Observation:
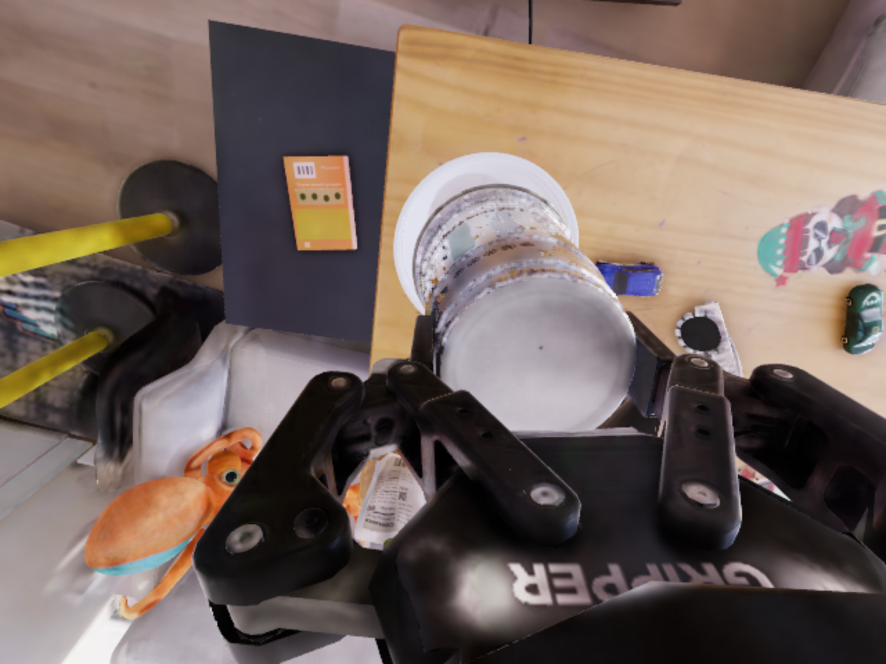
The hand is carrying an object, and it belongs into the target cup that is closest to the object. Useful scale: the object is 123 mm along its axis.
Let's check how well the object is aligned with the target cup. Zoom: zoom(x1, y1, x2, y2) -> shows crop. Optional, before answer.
zoom(350, 80, 690, 420)
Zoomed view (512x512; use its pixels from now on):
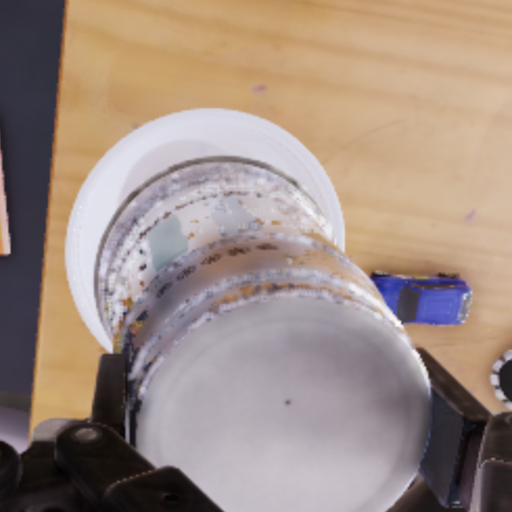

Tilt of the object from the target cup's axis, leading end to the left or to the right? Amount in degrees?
0.6 degrees left

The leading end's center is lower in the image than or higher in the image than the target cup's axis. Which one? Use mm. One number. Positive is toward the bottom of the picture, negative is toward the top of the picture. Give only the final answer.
5.1

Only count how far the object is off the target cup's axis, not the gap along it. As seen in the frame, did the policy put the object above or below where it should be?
Below

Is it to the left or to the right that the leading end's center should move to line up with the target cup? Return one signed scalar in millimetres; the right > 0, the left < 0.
-2.7

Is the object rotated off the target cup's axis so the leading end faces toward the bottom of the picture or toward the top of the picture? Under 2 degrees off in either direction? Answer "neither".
neither

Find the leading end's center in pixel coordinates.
(215, 283)

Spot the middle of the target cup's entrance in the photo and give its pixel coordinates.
(204, 259)

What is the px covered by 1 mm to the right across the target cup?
2.4

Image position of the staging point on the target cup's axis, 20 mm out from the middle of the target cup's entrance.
(209, 270)

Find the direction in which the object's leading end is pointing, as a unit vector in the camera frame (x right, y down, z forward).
[0.00, -0.41, 0.91]

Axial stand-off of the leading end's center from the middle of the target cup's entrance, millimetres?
Hard to tell from nearly end-on: about 10 to 39 mm. A side view would help.

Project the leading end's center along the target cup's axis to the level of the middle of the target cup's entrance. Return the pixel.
(210, 271)

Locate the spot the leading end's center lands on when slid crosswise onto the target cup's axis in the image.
(209, 270)
